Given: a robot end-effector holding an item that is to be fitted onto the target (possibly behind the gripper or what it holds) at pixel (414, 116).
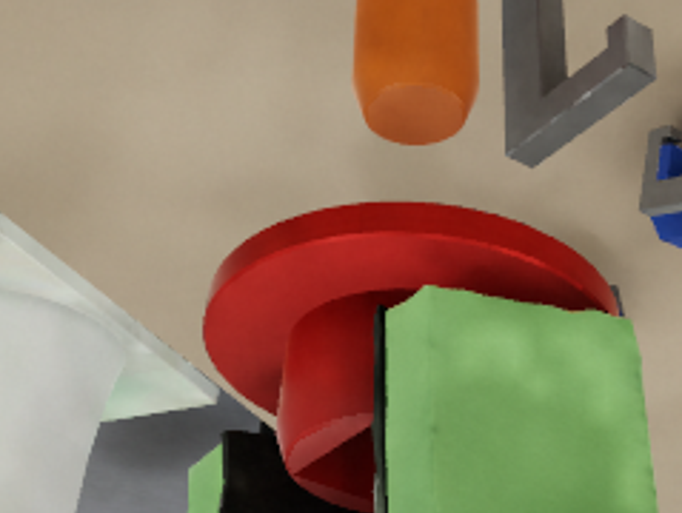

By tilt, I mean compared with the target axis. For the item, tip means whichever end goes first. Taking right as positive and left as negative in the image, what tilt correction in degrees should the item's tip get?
-2°

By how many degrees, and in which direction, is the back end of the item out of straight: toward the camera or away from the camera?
4°, toward the camera

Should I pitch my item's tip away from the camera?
No.

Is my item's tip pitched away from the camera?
Yes.
